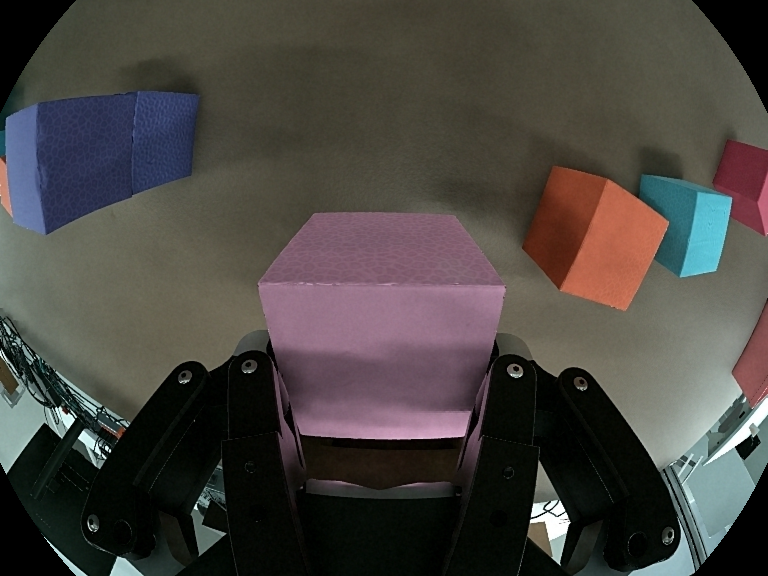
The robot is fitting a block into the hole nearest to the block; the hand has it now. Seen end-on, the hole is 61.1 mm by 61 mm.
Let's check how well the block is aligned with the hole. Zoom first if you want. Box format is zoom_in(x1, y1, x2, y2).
zoom_in(110, 136, 550, 576)
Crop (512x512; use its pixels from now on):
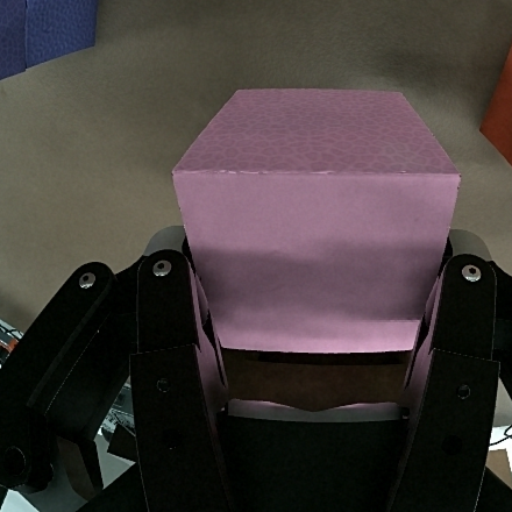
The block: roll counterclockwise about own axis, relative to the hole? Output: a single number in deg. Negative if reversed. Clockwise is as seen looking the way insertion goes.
+2
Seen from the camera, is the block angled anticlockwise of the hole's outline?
Yes
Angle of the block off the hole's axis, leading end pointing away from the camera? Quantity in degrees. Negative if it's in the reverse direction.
+1
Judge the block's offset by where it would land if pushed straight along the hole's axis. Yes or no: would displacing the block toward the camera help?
No
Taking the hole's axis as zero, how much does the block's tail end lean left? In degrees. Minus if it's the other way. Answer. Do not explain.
-1
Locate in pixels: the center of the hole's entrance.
[330, 301]
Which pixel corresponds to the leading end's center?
[318, 284]
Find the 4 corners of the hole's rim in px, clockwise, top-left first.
[269, 250], [394, 253], [413, 363], [244, 359]
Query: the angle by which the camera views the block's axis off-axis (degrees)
41°
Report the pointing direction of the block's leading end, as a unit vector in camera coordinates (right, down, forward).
[-0.01, 0.86, 0.51]
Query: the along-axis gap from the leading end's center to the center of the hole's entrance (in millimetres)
17 mm
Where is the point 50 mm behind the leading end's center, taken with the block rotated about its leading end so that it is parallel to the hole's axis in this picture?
[316, 161]
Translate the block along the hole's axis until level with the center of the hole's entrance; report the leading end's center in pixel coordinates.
[318, 313]
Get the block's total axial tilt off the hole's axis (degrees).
1°
